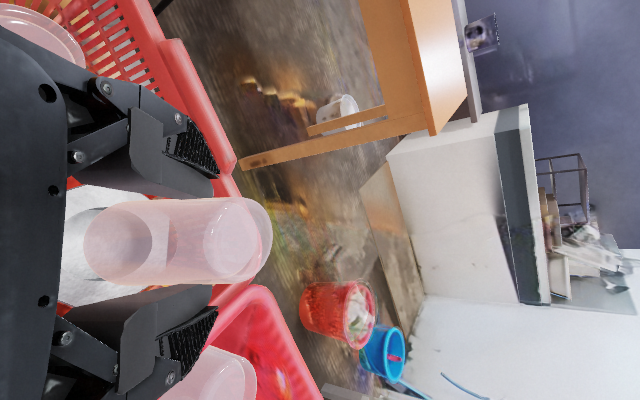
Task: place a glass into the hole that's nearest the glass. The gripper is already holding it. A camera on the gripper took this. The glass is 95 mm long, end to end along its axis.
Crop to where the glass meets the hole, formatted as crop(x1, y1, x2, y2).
crop(0, 70, 330, 400)
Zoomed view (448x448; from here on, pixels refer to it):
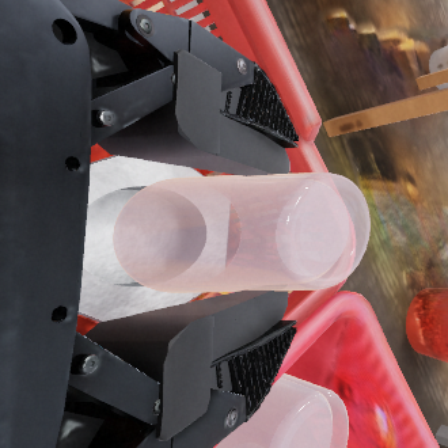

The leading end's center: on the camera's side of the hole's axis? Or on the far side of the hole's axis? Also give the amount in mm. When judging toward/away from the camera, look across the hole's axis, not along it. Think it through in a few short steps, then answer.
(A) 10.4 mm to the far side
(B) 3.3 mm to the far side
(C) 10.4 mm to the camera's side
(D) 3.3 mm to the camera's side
Leading end at (186, 233), hole at (146, 235)
Gap along the axis ≈ 57.8 mm
Pushed straight in, it lands at (140, 235)
Its miss has a component of 6.5 px towards the camera
Scale that way ≈ 1.97 px/mm
Offset = 6.5 / 1.97 = 3.3 mm
=> D

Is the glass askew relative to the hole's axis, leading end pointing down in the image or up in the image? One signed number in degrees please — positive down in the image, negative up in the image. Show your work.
Leading end at (186, 233)
50 mm back along its center line: (257, 233)
If it were straight, that would be at (239, 232)
The difference has a component of 1.6 px down in the image
At about 2.3 px/mm, that's 1.6 / 2.3 = 0.7 mm
Its back end leans asin(0.7 / 50) = 1° that way, so its leading end points up in the image
=> -1

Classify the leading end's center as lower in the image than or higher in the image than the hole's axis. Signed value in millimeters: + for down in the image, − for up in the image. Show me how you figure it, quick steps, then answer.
Leading end at (186, 233), hole at (146, 235)
Gap along the axis ≈ 57.8 mm
Pushed straight in, it lands at (140, 235)
Its miss has a component of 0.5 px up in the image
Scale that way ≈ 1.73 px/mm
Offset = 0.5 / 1.73 = 0.3 mm
=> -0.3

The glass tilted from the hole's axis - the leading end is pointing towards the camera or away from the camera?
Towards

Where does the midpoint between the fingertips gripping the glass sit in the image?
(285, 231)

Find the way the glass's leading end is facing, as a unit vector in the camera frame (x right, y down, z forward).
[-0.90, 0.07, 0.43]
